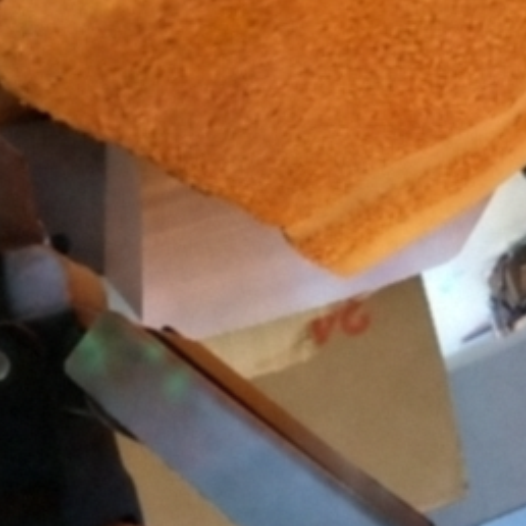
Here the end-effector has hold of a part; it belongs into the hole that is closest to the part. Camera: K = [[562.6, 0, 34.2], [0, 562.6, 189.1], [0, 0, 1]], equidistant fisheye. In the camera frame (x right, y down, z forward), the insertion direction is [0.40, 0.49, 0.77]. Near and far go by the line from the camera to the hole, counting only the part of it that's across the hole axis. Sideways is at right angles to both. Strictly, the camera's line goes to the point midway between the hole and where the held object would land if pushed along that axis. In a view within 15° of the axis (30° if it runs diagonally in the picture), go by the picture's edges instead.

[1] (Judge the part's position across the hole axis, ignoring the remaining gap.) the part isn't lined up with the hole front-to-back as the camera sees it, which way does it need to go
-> back, away from the camera
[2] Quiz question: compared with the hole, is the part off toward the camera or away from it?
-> Toward it
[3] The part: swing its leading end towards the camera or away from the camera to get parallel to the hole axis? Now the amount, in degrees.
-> Unclear from this view: probably between 18° towards and 17° away. A closer look or another angle would help.
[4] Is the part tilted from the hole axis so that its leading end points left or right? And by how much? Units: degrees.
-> Can't tell exactly from this view: probably between 9° left and 26° right. A closer look or another angle would help.
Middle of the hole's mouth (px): (57, 246)
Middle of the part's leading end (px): (47, 246)
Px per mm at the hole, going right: 4.1
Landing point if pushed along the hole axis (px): (58, 259)
